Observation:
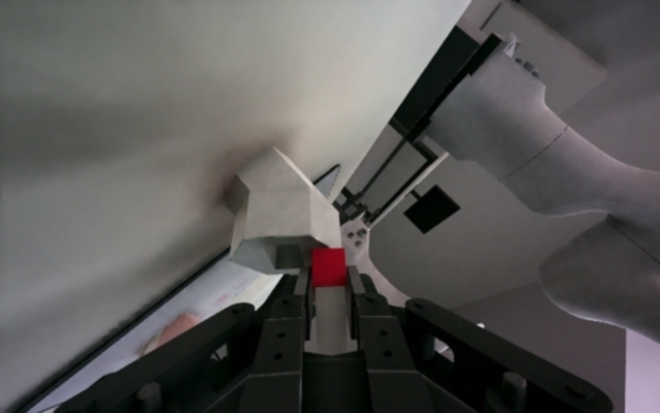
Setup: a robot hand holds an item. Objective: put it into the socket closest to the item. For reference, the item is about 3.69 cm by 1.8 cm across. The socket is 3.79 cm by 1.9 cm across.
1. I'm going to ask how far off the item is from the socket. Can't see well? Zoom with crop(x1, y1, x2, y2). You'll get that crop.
crop(230, 203, 440, 413)
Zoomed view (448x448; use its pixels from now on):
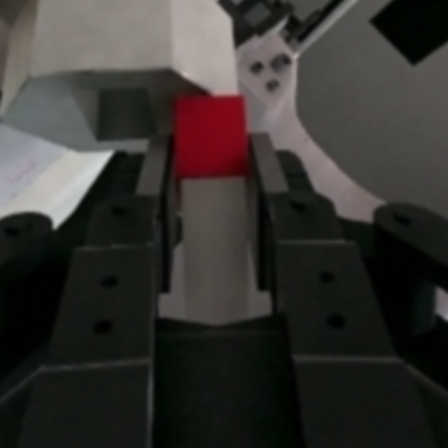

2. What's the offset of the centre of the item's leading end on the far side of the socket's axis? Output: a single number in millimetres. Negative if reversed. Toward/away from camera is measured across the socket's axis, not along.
2
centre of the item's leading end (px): [207, 121]
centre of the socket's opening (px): [119, 117]
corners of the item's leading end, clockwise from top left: [174, 96], [244, 94], [235, 142], [177, 144]
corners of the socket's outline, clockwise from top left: [69, 91], [146, 86], [159, 138], [96, 141]
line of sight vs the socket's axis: 69 degrees
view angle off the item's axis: 69 degrees
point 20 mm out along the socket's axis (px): [117, 190]
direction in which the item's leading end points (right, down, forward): [-0.04, -0.85, 0.53]
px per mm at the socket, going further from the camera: 1.4
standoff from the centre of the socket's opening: 1 mm
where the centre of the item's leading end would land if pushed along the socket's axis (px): [207, 116]
